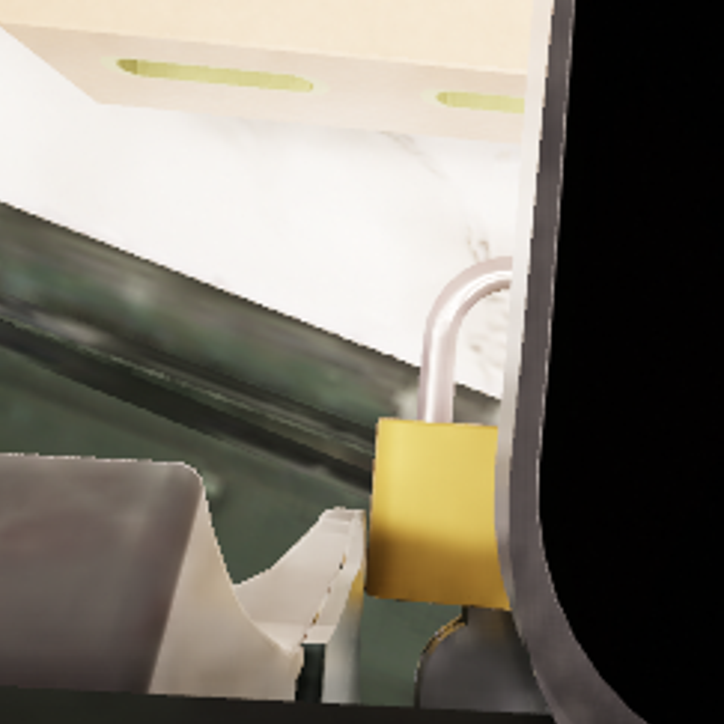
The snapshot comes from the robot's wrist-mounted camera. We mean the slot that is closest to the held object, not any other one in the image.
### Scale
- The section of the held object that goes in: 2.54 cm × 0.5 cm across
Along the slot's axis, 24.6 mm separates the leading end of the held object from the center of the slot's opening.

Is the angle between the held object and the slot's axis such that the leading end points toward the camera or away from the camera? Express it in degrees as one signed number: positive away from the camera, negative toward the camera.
1
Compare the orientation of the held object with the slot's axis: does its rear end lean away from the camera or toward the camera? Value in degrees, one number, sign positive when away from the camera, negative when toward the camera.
-1
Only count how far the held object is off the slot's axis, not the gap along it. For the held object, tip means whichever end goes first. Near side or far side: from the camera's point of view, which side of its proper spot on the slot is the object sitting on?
Near side
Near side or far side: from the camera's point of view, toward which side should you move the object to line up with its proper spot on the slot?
Far side
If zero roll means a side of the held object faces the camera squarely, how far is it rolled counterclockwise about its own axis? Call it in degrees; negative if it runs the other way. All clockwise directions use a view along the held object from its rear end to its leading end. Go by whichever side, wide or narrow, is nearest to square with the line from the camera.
5
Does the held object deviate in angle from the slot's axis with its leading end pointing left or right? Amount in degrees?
Left, 1°
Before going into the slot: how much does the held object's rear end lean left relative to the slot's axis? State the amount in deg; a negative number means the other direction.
-1
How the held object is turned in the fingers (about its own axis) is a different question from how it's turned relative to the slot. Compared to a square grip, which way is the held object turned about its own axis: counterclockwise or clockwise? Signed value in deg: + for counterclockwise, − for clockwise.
7
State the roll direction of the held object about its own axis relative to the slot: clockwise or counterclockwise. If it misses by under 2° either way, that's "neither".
Counterclockwise
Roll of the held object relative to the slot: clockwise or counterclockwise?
Counterclockwise
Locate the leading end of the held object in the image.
(517, 255)
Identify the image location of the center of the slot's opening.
(532, 107)
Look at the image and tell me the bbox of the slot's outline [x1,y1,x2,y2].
[435, 91, 628, 122]
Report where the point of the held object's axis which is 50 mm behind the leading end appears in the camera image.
(492, 613)
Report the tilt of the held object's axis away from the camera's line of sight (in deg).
82°
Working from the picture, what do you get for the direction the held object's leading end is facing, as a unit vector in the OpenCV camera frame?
[0.07, -0.99, 0.11]
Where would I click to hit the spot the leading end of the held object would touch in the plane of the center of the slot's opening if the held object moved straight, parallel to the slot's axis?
(532, 86)
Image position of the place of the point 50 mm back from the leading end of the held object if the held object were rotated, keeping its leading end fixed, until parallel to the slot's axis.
(485, 612)
